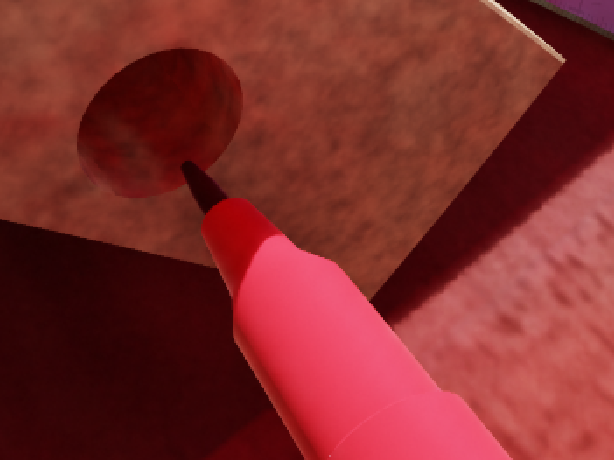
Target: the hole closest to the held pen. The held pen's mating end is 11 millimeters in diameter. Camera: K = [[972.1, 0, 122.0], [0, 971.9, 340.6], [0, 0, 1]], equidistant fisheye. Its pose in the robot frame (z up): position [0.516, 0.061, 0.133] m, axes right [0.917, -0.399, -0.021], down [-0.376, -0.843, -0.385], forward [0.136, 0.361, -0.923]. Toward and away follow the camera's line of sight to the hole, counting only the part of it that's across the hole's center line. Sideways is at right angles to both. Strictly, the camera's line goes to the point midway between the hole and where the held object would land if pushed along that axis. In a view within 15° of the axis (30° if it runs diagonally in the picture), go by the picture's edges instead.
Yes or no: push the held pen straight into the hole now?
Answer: No. Tilt the held pen's rear end 3 deg to the far side, pivoting on its leading end. Then guide it straight in.
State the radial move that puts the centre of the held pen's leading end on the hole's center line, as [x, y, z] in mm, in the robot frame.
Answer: [0.3, 0.0, 0.1]
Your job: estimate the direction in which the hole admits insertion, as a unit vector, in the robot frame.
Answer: [0.00, 0.96, -0.28]
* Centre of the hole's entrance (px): (162, 126)
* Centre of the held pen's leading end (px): (184, 163)
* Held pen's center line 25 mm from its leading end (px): (341, 379)
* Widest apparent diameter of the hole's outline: 180 px
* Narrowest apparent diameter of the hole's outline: 131 px
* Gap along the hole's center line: 0.51 cm
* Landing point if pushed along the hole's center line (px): (159, 128)
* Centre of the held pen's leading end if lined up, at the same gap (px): (187, 161)
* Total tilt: 3 deg
